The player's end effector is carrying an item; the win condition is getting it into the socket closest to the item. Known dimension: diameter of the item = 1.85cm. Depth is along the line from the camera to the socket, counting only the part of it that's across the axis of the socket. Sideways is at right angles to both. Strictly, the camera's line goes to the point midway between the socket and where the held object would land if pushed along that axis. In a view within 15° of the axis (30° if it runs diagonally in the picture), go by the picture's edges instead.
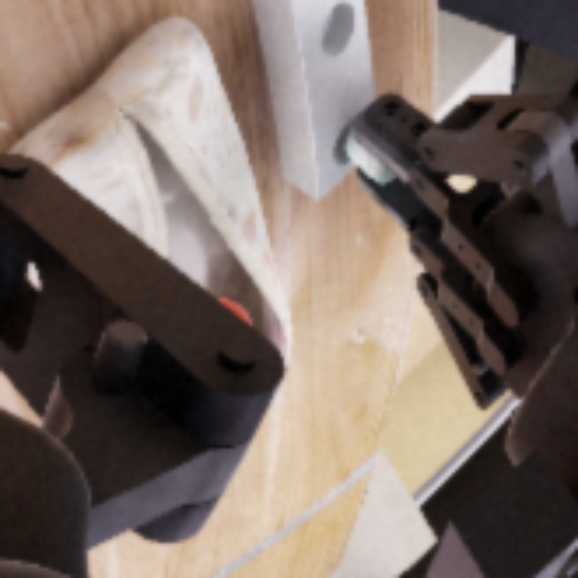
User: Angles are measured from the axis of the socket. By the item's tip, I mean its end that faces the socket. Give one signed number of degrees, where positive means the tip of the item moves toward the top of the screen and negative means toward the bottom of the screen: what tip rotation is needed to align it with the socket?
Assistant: -11
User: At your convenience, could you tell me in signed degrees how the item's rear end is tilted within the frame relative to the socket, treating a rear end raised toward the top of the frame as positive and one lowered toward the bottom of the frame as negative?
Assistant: -11°
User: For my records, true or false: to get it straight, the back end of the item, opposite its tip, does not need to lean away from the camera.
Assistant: False
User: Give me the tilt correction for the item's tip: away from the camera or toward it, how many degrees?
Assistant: Toward the camera, 8°
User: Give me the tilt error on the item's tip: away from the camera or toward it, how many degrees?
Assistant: Away from the camera, 8°
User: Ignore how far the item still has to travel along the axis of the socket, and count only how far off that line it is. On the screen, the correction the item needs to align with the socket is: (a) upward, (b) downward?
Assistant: (b) downward
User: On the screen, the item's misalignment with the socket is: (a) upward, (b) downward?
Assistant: (a) upward
